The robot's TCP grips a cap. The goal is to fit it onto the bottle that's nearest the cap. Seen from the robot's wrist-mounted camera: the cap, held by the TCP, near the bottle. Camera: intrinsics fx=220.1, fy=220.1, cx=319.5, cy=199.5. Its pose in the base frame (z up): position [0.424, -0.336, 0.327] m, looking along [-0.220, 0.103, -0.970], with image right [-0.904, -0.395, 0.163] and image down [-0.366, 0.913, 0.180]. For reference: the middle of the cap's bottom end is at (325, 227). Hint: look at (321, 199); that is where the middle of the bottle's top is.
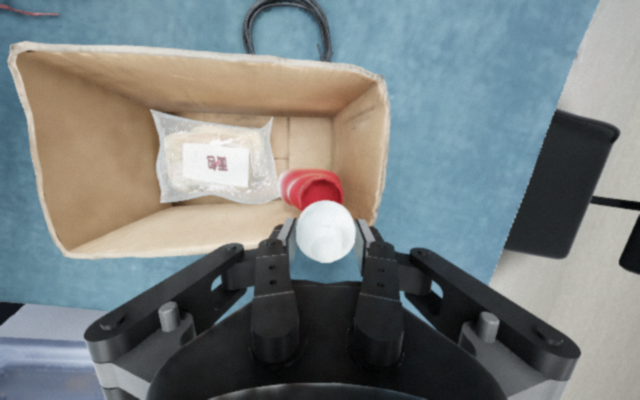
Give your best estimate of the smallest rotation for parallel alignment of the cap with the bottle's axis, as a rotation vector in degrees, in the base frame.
[8, -8, 0]

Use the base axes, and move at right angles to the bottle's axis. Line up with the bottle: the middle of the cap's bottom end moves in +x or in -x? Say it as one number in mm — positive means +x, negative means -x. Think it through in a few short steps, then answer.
Move right ≈ -0.3 mm, along [-0.92, -0.40, 0.00]
Move down in the image ≈ -17.9 mm, along [-0.40, 0.92, 0.00]
x: -0.3 × -0.92 + -17.9 × -0.4 = 7.4 mm
=> 7.4

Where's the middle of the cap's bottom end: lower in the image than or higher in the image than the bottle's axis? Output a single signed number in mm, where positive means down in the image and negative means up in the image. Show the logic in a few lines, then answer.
Leading end at (325, 227), bottle at (321, 199)
Gap along the axis ≈ 15.9 mm
Pushed straight on, it lands at (321, 221)
Its miss has a component of 21.6 px down in the image
Scale that way ≈ 1.21 px/mm
Offset = 21.6 / 1.21 = 17.9 mm
=> 17.9

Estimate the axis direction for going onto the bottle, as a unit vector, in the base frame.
[0.00, 0.00, -1.00]

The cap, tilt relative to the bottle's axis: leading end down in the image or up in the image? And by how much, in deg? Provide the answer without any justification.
4° up

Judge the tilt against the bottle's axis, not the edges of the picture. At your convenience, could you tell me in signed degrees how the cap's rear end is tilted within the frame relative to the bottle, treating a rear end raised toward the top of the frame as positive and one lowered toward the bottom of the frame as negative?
-4°
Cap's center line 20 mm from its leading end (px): (325, 238)
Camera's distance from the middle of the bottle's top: 17.6 cm
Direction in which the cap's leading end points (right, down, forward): [0.02, -0.25, 0.97]
